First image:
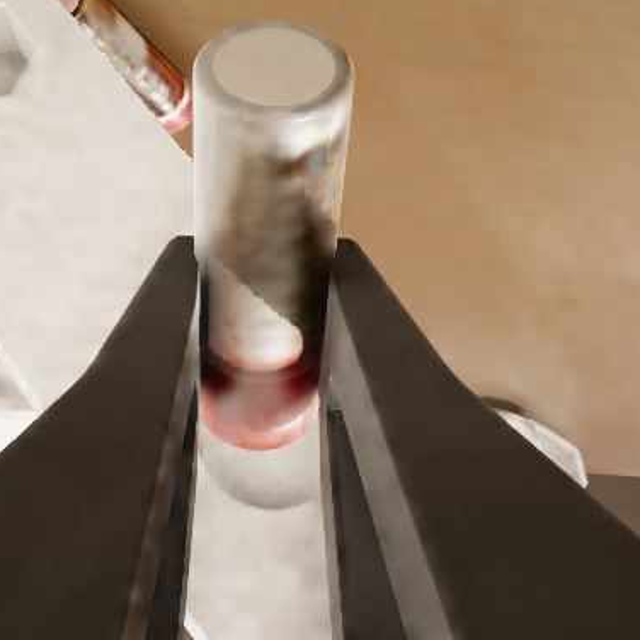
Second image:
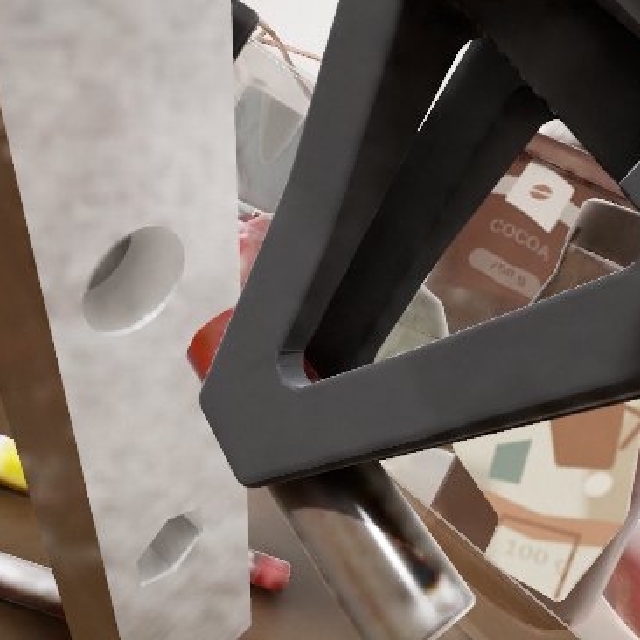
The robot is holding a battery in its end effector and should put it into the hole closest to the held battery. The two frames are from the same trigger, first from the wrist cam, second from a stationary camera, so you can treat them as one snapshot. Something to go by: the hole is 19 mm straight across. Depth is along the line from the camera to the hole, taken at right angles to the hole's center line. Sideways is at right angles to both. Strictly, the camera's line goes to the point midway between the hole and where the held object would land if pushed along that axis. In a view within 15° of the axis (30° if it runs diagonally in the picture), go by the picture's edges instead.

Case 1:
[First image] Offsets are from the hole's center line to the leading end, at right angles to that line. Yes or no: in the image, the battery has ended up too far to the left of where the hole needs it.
Yes
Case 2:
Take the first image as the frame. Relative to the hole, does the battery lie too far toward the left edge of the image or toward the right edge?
It lies too far toward the left edge.
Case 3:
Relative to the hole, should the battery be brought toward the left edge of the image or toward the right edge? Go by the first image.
It should be brought toward the right edge.
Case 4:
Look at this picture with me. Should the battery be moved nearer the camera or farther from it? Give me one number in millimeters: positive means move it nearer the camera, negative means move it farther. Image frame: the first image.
-2 mm
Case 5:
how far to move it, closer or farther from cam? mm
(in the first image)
farther, 2 mm
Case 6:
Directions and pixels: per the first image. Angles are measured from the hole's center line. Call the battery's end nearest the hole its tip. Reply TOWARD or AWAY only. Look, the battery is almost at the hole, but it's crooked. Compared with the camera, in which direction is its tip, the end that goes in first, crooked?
TOWARD
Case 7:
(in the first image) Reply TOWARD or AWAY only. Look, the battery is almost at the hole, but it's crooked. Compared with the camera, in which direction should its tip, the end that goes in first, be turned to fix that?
AWAY
